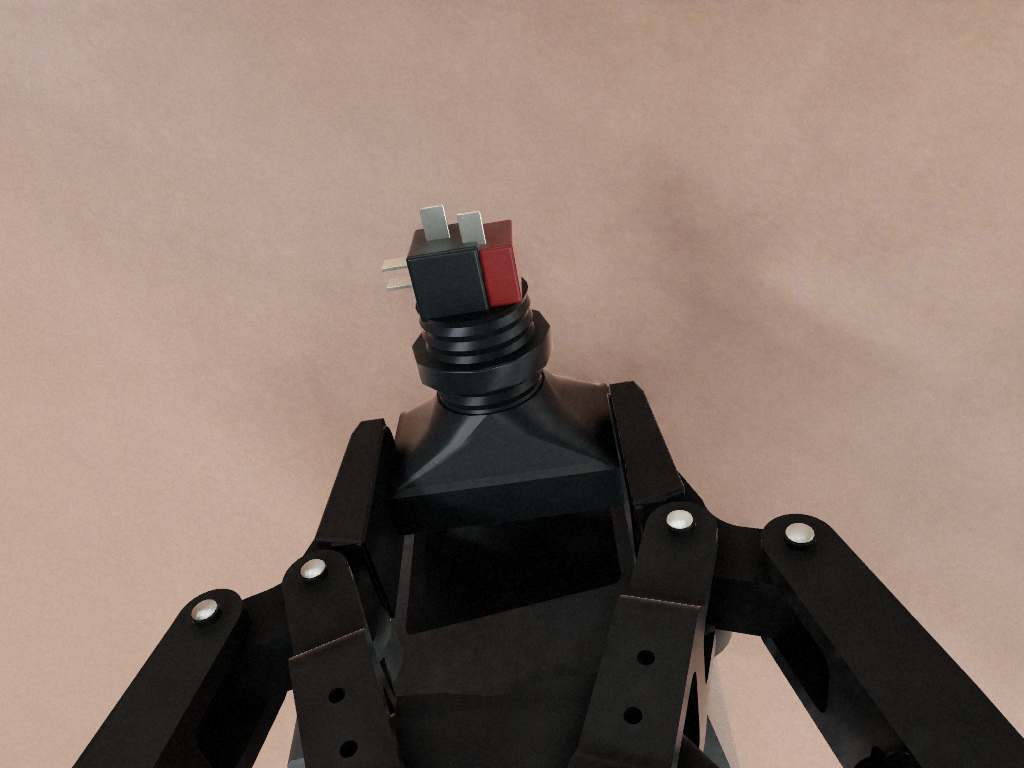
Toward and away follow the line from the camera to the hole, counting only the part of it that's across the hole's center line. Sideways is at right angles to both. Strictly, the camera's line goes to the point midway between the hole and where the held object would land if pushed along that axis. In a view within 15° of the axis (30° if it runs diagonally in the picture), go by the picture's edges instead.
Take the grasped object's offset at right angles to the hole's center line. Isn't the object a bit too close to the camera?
No

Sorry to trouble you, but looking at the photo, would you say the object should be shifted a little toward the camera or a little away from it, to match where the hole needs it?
toward

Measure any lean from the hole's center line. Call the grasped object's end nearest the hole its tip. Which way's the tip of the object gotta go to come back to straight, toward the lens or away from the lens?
Away

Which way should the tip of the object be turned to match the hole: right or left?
Right

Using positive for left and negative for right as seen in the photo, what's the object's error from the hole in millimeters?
-8.6 mm

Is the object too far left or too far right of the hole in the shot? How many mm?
Right, 8.6 mm
